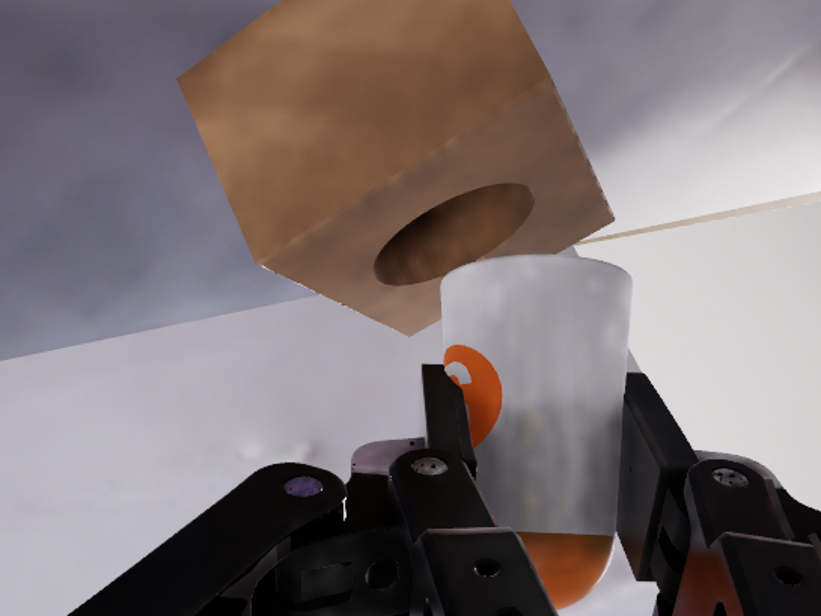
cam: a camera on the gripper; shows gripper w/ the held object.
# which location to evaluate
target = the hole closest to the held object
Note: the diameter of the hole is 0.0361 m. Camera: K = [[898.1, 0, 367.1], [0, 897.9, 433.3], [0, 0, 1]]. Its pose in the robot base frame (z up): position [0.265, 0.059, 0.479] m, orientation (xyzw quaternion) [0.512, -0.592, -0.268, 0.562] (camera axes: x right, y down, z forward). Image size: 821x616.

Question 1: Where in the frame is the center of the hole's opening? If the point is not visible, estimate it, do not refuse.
[453, 237]
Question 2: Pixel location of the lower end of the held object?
[535, 282]
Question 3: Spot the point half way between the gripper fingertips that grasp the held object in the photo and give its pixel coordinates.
[524, 416]
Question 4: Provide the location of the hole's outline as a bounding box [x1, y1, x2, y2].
[373, 182, 534, 285]
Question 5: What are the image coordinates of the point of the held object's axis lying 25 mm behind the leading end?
[532, 416]
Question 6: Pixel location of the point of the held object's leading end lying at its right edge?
[633, 278]
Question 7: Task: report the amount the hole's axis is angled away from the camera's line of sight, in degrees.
68
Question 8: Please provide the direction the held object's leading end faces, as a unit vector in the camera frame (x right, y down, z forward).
[0.04, -0.99, 0.12]
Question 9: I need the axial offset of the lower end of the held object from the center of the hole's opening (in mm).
20
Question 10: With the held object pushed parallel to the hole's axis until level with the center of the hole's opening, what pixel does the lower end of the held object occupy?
[488, 191]
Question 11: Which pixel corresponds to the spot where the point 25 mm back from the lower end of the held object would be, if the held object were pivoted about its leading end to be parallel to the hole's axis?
[595, 402]
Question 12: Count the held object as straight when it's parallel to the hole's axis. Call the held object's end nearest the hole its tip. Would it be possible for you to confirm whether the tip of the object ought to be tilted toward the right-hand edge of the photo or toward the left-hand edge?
It ought to be tilted toward the left-hand edge.
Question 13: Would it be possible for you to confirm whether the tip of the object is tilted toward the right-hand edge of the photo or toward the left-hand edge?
It is tilted toward the right-hand edge.
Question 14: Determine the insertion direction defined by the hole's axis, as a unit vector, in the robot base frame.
[0.00, 0.00, -1.00]
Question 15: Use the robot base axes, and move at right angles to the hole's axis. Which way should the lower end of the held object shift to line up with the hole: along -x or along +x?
-x
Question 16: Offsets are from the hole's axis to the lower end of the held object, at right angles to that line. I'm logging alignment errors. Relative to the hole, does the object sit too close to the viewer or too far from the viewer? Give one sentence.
It sits too close to the viewer.
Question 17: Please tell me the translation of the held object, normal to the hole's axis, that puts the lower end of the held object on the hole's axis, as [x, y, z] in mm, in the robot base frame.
[-15.7, 3.1, 0.0]
